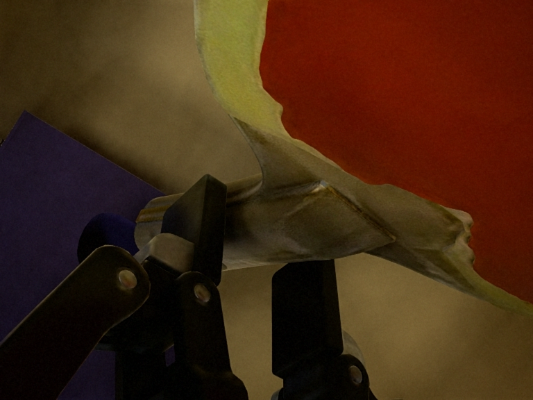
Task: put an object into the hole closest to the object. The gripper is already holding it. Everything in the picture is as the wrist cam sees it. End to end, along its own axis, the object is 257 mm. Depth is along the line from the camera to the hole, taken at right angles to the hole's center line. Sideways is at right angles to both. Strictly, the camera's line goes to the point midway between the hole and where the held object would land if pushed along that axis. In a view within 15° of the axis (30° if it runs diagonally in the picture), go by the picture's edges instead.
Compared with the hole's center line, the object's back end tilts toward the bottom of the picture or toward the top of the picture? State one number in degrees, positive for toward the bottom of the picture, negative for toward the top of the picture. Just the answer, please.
12

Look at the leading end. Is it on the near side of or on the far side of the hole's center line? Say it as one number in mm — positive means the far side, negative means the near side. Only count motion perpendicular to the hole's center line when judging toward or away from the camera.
14.4

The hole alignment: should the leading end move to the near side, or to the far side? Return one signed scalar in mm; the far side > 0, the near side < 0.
-14.4

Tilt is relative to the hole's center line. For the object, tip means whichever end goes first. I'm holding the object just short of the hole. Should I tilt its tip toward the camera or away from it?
Toward the camera.

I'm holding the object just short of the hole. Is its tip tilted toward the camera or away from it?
Away from the camera.
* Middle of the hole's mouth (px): (126, 255)
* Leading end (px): (173, 238)
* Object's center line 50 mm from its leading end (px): (249, 226)
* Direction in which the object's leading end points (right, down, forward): [-0.60, 0.13, 0.79]
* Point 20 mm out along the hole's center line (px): (151, 238)
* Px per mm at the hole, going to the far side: 2.3
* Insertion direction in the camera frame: [-0.60, 0.38, 0.70]
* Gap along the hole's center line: 11.3 mm
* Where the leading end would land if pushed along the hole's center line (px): (159, 247)
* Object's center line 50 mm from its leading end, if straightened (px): (249, 186)
